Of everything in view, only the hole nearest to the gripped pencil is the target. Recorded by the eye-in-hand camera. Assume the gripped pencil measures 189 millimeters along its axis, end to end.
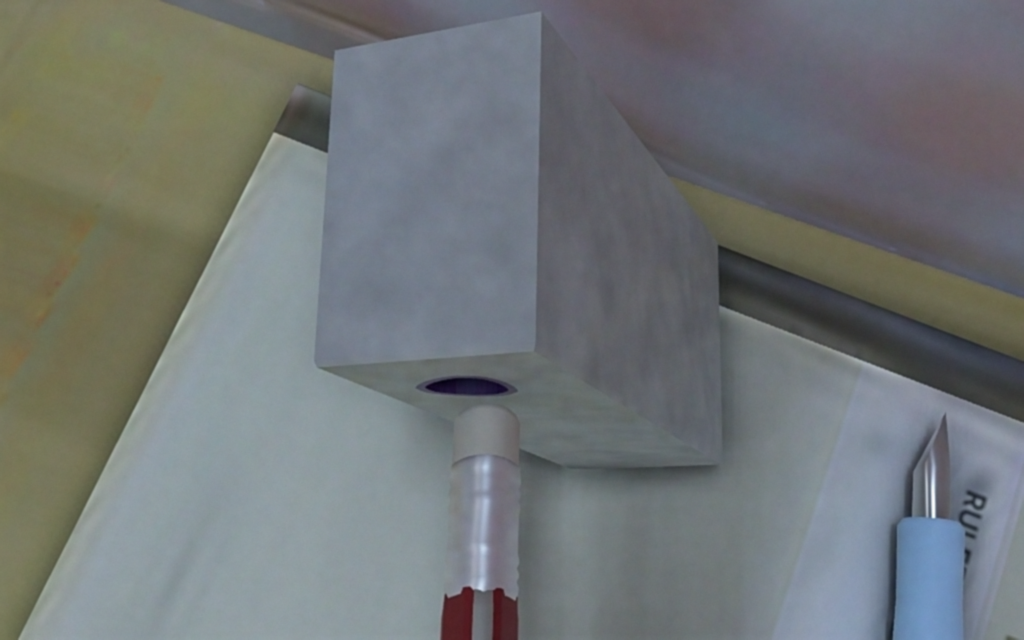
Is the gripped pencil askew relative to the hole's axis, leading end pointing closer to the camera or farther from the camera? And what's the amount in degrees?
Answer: Farther, 12°
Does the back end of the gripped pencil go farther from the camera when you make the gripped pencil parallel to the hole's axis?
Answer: Yes
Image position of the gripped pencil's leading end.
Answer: (487, 413)
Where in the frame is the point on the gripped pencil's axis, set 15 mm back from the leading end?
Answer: (482, 556)
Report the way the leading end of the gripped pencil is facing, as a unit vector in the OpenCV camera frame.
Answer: [0.02, -0.89, 0.45]
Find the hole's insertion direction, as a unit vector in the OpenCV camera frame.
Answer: [0.02, -0.97, 0.26]
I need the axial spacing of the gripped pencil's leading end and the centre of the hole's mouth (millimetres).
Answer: 3 mm
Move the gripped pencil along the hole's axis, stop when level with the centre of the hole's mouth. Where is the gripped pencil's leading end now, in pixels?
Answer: (488, 387)
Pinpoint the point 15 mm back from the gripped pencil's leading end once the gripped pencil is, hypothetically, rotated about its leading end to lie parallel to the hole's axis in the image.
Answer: (483, 562)
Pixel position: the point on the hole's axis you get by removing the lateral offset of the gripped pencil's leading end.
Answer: (466, 412)
